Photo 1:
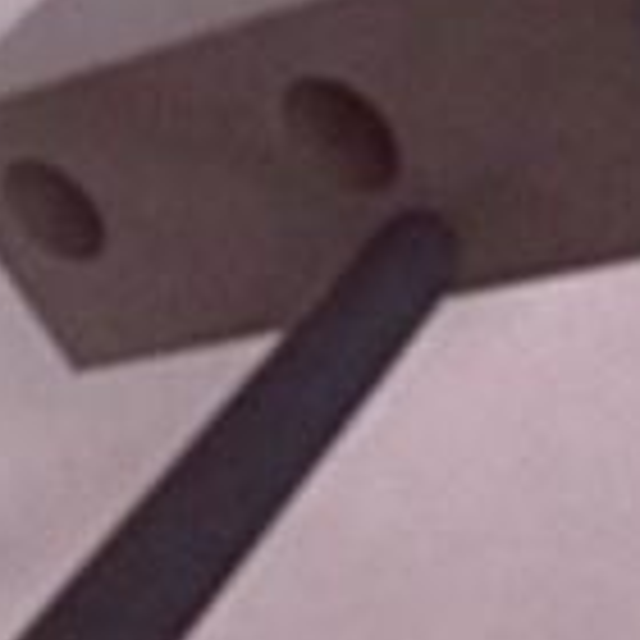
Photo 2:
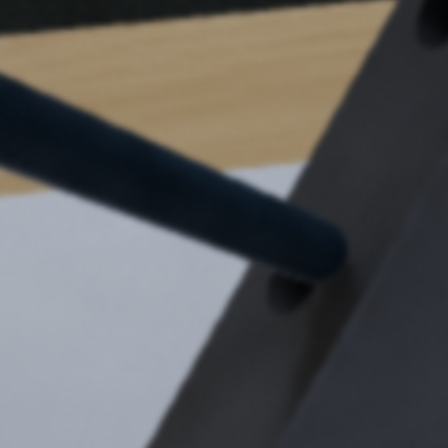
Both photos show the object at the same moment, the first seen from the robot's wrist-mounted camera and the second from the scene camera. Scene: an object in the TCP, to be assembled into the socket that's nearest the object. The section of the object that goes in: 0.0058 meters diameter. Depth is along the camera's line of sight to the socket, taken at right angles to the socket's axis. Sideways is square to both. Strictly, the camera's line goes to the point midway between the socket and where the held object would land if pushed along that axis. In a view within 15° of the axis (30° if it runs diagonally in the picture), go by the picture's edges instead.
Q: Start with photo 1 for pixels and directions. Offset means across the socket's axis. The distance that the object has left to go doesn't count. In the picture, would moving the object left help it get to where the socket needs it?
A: Yes
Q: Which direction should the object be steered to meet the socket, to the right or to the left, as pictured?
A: It should be steered to the left.
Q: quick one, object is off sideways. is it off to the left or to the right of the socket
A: to the right
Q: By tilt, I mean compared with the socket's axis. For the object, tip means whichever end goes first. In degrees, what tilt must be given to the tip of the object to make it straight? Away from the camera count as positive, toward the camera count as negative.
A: +4.6°
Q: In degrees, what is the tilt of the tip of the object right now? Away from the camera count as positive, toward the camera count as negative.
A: -4.6°
